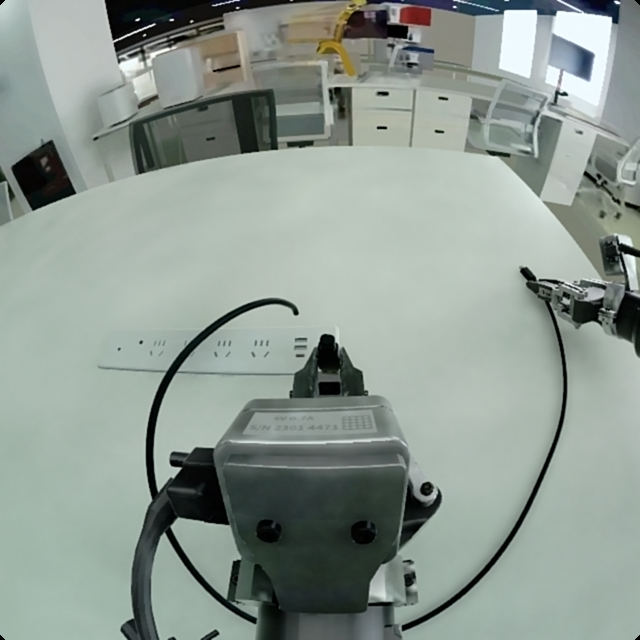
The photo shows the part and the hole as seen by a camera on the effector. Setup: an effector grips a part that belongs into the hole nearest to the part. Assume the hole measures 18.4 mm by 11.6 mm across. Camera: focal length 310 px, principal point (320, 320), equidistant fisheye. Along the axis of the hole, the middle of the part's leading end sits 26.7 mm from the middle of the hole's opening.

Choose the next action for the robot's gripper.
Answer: Swing the part's rear end 9° farther from the camera, pivoting on its bottom. Twist it 7° counterclockwise, as seen from its rear end. Move the part 2 mm left. Then push it straight in.
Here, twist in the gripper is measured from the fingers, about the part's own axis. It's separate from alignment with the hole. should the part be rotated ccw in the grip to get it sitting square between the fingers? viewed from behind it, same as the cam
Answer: yes
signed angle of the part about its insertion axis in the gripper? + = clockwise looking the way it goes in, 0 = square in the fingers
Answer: +8°
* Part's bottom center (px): (330, 371)
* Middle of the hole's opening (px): (329, 388)
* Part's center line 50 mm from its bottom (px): (327, 342)
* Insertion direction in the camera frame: [0.06, 0.63, 0.77]
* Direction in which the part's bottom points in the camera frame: [0.06, 0.49, 0.87]
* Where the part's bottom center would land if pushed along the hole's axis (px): (331, 388)
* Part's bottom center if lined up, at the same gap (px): (327, 371)
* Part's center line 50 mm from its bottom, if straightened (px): (327, 330)
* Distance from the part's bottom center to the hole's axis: 2 mm
